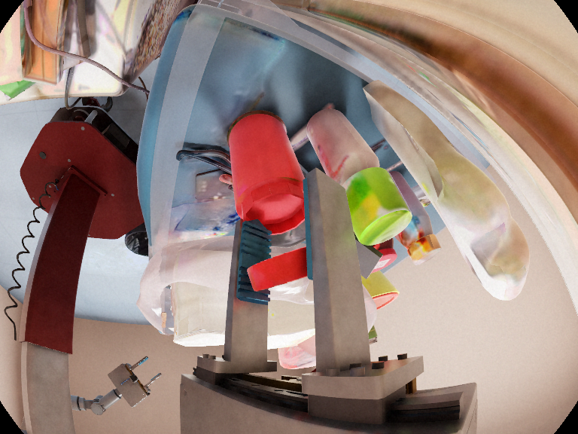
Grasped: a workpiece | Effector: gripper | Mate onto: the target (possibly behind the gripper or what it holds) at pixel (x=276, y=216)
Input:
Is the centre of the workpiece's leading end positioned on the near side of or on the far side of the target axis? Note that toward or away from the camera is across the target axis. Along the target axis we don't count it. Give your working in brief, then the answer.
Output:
Leading end at [292, 255], target at [276, 216]
Gap along the axis ≈ 31.1 mm
Pushed straight on, it lands at [279, 207]
Its miss has a component of 7.5 px to the near side
Scale that way ≈ 1.02 px/mm
Offset = 7.5 / 1.02 = 7.4 mm
Final answer: near side
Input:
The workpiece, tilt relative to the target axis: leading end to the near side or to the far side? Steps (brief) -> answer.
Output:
If it were straight, the workpiece would be seen about 64° from end-on
It's seen about 85° from end-on
Its back end leans 85 - 64 = 21° to the far side, so its leading end points to the near side
Final answer: near side
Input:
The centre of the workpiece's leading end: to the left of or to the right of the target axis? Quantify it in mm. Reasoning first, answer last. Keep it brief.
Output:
Leading end at [292, 255], target at [276, 216]
Gap along the axis ≈ 31.1 mm
Pushed straight on, it lands at [279, 207]
Its miss has a component of 4.5 px right
Scale that way ≈ 1.71 px/mm
Offset = 4.5 / 1.71 = 2.6 mm
Final answer: 2.6 mm right
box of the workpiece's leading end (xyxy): [246, 239, 336, 269]
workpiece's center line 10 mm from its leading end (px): [298, 274]
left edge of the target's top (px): [243, 224]
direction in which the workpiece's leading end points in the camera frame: [-0.31, -0.92, 0.24]
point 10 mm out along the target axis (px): [280, 229]
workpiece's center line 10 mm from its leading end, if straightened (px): [297, 273]
